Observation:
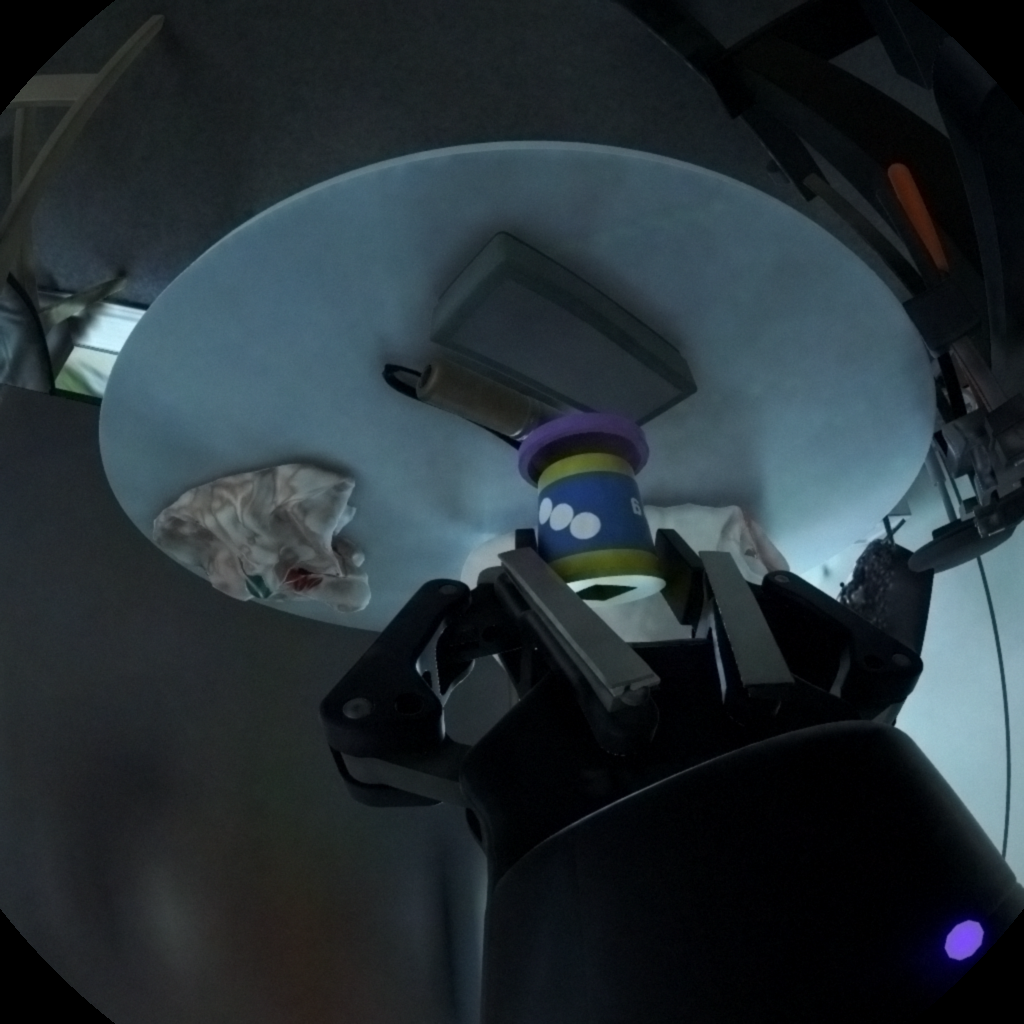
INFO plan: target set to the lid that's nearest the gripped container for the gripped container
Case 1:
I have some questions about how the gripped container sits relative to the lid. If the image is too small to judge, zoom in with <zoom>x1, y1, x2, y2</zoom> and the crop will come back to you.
<zoom>480, 400, 720, 640</zoom>
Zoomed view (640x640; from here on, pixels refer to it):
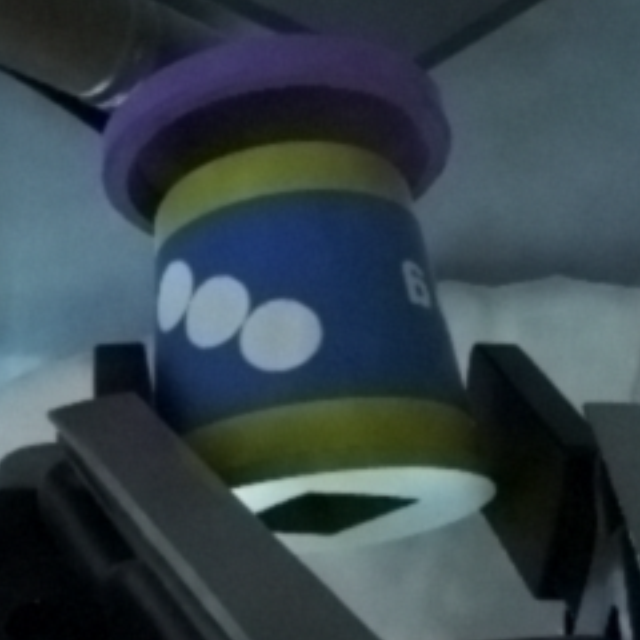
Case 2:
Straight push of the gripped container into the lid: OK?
Not yet. Move the gripped container 5.7 mm closer to the camera. Then slide it straight in.
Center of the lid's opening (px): x=278, y=173
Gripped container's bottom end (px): x=281, y=205
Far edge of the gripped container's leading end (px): x=288, y=260
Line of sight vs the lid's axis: 59°
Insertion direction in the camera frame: [-0.03, -0.90, 0.43]
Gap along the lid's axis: 2.2 mm
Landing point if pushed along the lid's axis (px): x=279, y=193
